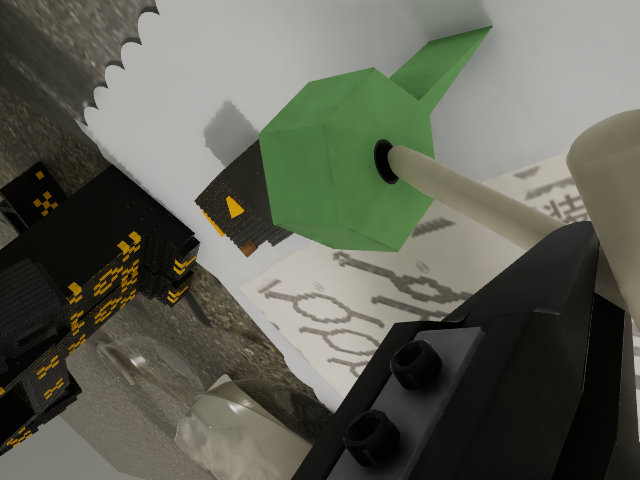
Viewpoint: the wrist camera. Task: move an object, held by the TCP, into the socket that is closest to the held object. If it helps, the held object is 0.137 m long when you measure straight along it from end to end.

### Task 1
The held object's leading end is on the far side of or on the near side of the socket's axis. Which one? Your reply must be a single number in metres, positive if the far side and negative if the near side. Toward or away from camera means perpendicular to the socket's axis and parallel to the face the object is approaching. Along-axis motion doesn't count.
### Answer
0.000

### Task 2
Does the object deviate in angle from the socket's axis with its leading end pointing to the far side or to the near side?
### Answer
far side

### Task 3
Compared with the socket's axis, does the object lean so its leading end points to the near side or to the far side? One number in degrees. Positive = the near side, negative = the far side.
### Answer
-35

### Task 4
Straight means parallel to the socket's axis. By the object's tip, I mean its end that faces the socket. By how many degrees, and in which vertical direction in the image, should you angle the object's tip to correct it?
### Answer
10° down

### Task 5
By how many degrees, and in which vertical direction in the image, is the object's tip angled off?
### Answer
10° up

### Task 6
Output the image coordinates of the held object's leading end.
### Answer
(397, 159)

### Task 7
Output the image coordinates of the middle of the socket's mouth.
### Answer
(387, 162)

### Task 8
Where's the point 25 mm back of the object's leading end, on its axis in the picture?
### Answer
(422, 172)

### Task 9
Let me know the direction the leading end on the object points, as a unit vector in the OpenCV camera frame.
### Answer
[-0.17, -0.27, 0.95]

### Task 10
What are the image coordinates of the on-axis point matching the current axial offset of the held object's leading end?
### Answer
(396, 161)

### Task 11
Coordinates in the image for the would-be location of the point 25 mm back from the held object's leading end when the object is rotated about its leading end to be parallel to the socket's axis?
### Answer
(465, 153)

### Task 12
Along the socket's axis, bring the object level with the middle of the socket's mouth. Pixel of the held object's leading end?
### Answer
(387, 160)

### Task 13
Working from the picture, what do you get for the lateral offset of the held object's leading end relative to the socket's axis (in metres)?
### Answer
0.001

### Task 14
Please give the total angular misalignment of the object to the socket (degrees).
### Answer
36
